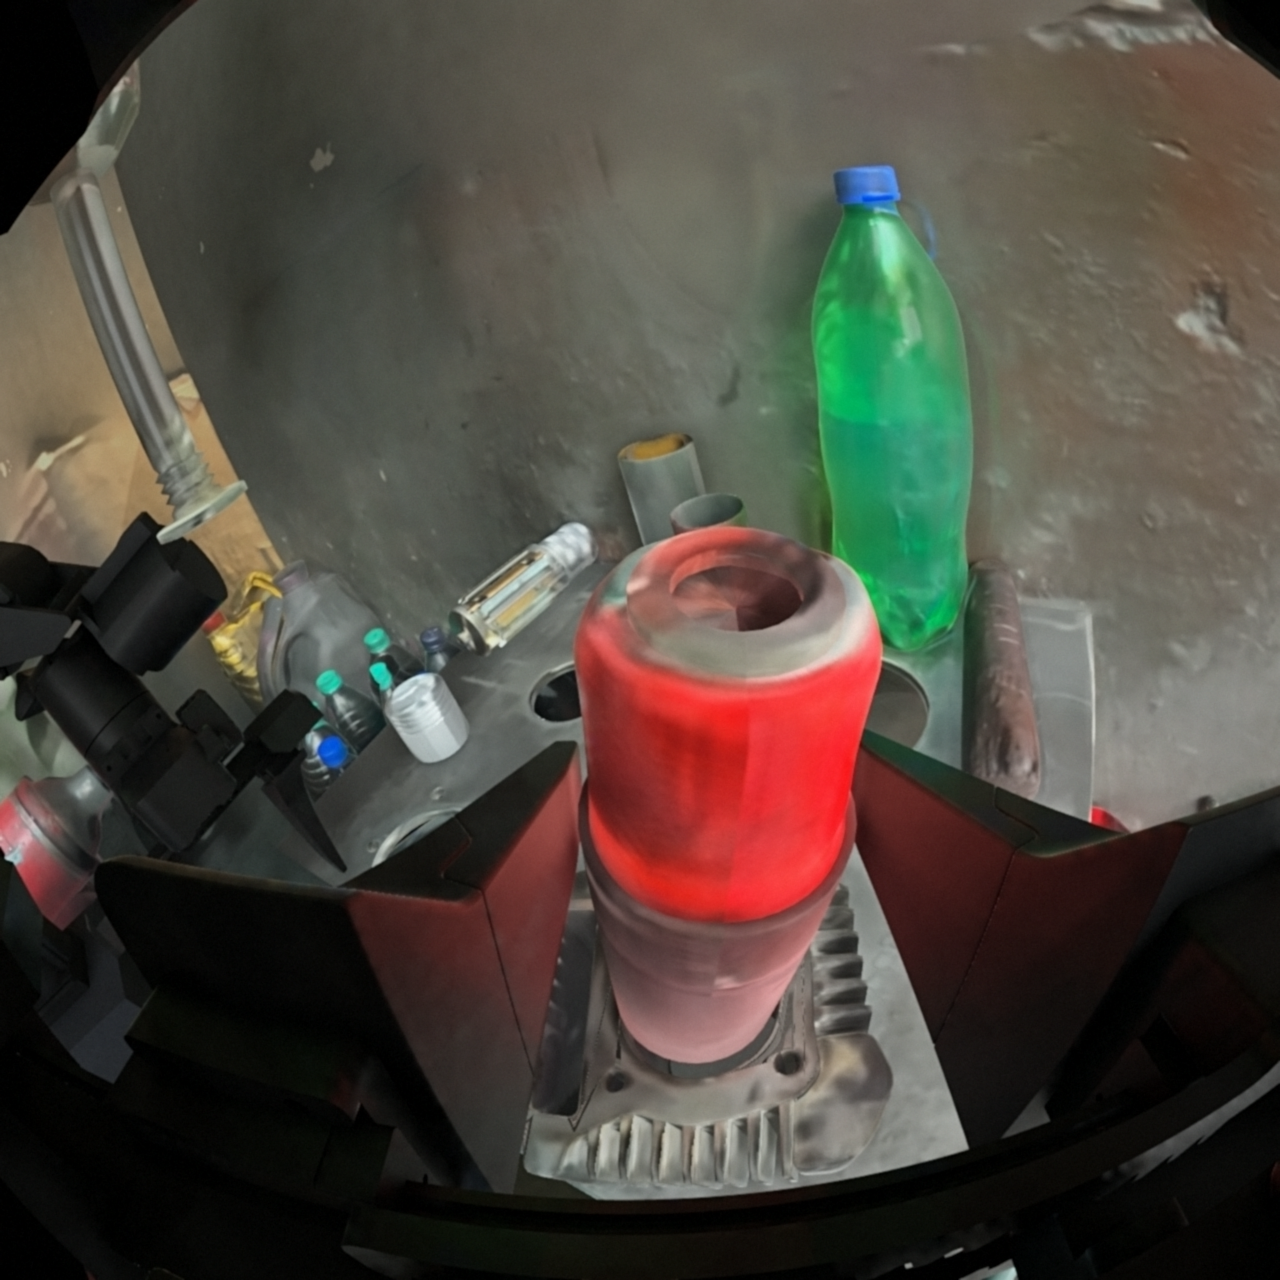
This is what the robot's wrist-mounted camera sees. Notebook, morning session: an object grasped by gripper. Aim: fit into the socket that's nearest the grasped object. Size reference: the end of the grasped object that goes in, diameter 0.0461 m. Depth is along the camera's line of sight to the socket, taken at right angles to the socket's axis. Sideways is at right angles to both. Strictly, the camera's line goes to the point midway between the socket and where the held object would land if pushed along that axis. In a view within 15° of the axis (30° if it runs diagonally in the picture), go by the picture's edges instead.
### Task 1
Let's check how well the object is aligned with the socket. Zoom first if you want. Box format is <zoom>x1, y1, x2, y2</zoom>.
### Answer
<zoom>90, 560, 810, 1280</zoom>
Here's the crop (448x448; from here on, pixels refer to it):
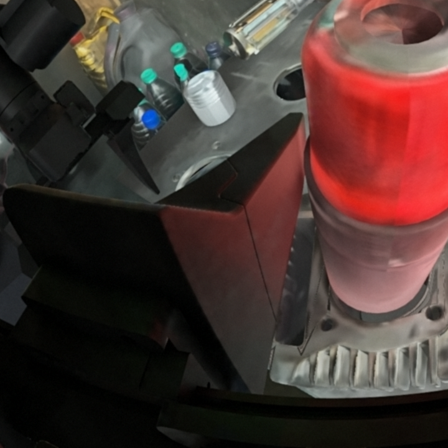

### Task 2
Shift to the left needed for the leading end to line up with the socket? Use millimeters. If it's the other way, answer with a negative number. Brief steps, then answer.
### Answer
Leading end at (376,267), socket at (378,276)
Gap along the axis ≈ 8.1 mm
Pushed straight in, it lands at (379,272)
Its miss has a component of 2.7 px to the right
Scale that way ≈ 2.05 px/mm
Offset = 2.7 / 2.05 = 1.3 mm
=> 1.3

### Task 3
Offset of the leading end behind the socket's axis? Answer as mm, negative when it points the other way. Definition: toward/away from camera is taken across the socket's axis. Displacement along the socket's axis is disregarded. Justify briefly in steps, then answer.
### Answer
Leading end at (376,267), socket at (378,276)
Gap along the axis ≈ 8.1 mm
Pushed straight in, it lands at (379,272)
Its miss has a component of 3.1 px away from the viewer
Scale that way ≈ 1.82 px/mm
Offset = 3.1 / 1.82 = 1.7 mm
=> 1.7

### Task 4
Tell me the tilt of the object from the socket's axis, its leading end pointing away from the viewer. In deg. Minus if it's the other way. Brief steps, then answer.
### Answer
Leading end at (376,267)
50 mm back along its center line: (382,224)
If it were straight, that would be at (352,222)
The difference has a component of 14.8 px toward the viewer
At about 2.34 px/mm, that's 14.8 / 2.34 = 6.3 mm
Its upper end leans asin(6.3 / 50) = 7° that way, so its leading end points away from the viewer
=> 7

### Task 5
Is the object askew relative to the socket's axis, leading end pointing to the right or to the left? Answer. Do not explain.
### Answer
Left

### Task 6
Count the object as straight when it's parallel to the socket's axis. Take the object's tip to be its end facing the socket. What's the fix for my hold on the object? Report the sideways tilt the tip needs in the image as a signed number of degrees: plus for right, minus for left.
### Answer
10°
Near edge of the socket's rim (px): (401,316)
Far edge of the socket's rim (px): (358,239)
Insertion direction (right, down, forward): [0.25, 0.78, 0.58]
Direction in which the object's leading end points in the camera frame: [0.03, 0.77, 0.63]
